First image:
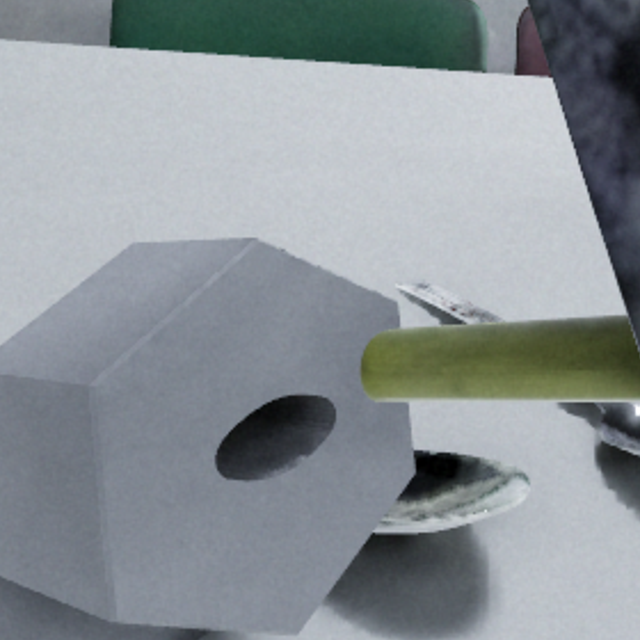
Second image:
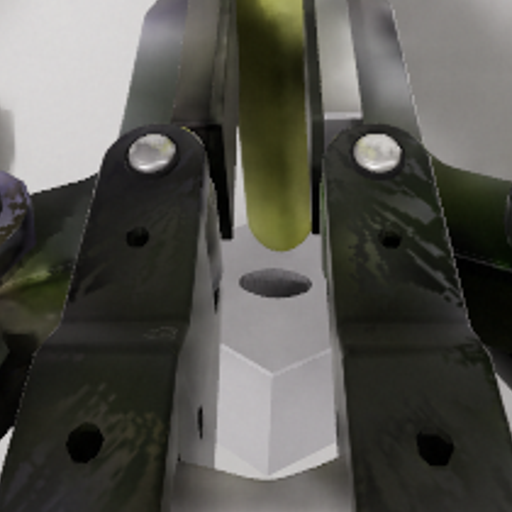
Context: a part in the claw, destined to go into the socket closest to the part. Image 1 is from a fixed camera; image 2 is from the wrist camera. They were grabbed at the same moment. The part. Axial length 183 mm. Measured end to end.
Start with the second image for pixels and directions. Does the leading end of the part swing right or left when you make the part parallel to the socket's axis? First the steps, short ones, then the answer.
Leading end at [281, 239]
30 mm back along its center line: [275, 110]
If it were straight, that would be at [287, 105]
The difference has a component of 12.4 px left
At about 5.61 px/mm, that's 12.4 / 5.61 = 2.2 mm
Its rear end leans asin(2.2 / 30) = 4° that way, so its leading end points right
So: Left

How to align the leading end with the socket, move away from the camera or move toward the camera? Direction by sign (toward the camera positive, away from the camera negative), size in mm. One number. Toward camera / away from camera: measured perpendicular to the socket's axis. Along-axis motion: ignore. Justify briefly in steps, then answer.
The second image: leading end at [281, 239], socket at [275, 283]
The first image: leading end at [387, 363], socket at [279, 436]
Let g be the gap along the axis, d the offset away from the second image's camera, and s the offset to the right in the second image
s ≈ 0.8 mm
In the second image it looks 7.8 mm out along the axis: 0.71 g + 0.7 d = 7.8
In the first image it looks -8.1 mm across the axis (down is positive): 0.91 d + 0.42 s = -8.1
Solving: g = 20.1 mm, d = -9.3 mm
So: -9.3

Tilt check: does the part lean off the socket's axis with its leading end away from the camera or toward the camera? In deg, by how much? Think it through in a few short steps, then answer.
Leading end at [281, 239]
30 mm back along its center line: [275, 110]
If it were straight, that would be at [287, 105]
The difference has a component of 5.1 px toward the camera
At about 3.05 px/mm, that's 5.1 / 3.05 = 1.7 mm
Its rear end leans asin(1.7 / 30) = 3° that way, so its leading end points away from the camera
So: 3° away
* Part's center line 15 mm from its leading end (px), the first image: [507, 360]
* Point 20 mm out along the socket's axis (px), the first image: [402, 455]
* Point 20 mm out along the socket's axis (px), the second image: [278, 207]
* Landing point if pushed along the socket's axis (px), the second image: [277, 318]
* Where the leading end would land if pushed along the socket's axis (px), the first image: [265, 354]

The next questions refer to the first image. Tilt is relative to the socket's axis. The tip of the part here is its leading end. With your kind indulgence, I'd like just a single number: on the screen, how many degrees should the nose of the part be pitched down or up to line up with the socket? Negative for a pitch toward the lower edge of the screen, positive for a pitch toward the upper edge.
+5°

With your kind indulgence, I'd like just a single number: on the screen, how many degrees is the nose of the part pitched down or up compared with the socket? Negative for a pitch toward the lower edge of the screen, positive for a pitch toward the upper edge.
-5°
